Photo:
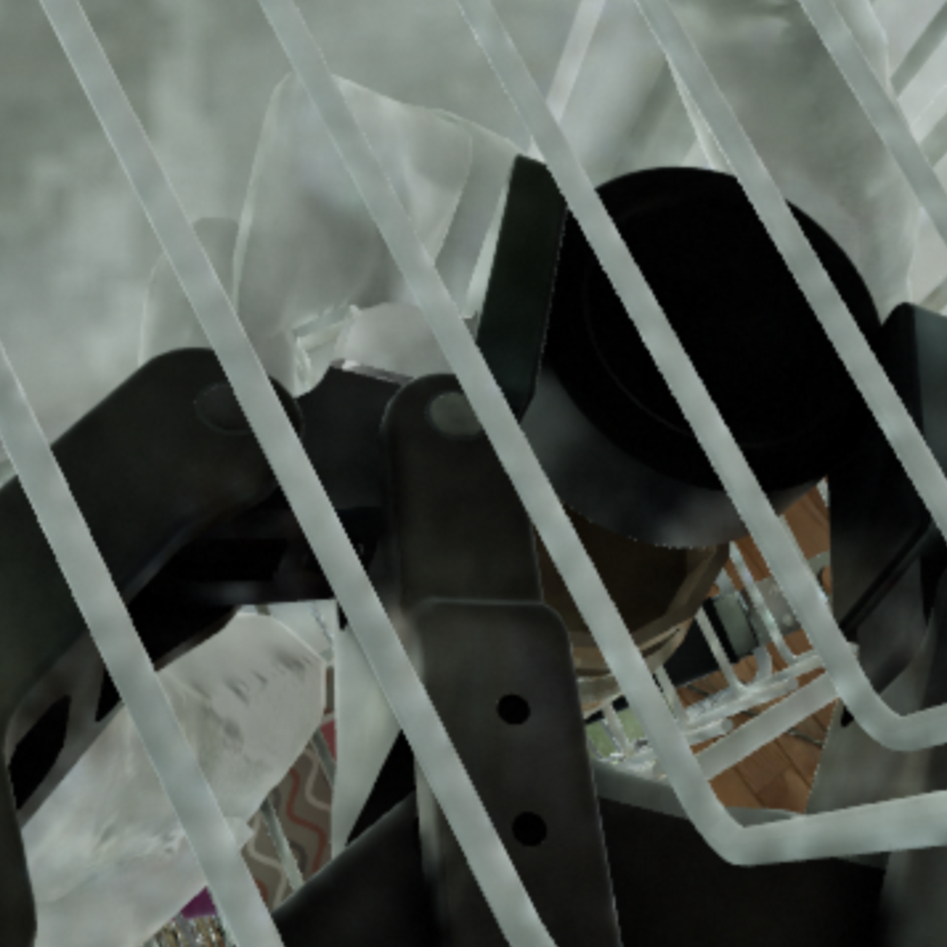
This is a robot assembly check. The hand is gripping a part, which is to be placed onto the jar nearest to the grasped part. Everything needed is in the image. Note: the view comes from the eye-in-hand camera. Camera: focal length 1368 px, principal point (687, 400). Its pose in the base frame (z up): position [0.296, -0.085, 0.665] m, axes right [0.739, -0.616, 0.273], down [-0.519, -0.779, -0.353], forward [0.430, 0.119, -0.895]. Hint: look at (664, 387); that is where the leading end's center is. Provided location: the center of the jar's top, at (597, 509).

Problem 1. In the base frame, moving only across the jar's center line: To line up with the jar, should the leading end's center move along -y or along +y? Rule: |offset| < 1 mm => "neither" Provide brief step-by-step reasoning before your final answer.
Move right ≈ -4.6 mm, along [0.77, -0.64, 0.00]
Move toward the bottom of the picture ≈ 11.3 mm, along [-0.64, -0.77, 0.00]
y: -4.6 × -0.64 + 11.3 × -0.77 = -5.8 mm
Final answer: -y
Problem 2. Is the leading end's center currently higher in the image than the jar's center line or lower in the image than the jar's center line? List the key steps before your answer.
Leading end at (664, 387), jar at (597, 509)
Gap along the axis ≈ 18.5 mm
Pushed straight on, it lands at (631, 435)
Its miss has a component of 77.0 px toward the top of the picture
Scale that way ≈ 6.82 px/mm
Offset = 77.0 / 6.82 = 11.3 mm
Final answer: Higher
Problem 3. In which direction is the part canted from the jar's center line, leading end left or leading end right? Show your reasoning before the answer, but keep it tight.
Leading end at (664, 387)
10 mm back along its center line: (692, 351)
If it were straight, that would be at (686, 358)
The difference has a component of 6.9 px right
At about 7.89 px/mm, that's 6.9 / 7.89 = 0.9 mm
Its back end leans asin(0.9 / 10) = 5° that way, so its leading end points left
Final answer: Left
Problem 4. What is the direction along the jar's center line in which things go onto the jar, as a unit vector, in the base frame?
[0.00, 0.00, -1.00]
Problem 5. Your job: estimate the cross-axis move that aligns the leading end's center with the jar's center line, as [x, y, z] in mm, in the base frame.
[-10.7, -5.7, 0.0]
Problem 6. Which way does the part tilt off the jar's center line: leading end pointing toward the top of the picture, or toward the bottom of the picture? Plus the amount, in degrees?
6° down
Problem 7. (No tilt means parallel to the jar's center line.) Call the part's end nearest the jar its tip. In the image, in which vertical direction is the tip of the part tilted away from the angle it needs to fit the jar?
Down
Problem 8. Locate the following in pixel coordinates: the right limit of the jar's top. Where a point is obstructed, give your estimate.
(733, 520)
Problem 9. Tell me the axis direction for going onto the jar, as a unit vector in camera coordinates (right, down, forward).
[-0.27, 0.35, 0.90]
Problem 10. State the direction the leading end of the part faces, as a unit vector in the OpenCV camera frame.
[-0.35, 0.44, 0.82]
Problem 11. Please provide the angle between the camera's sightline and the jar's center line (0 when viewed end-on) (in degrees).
21
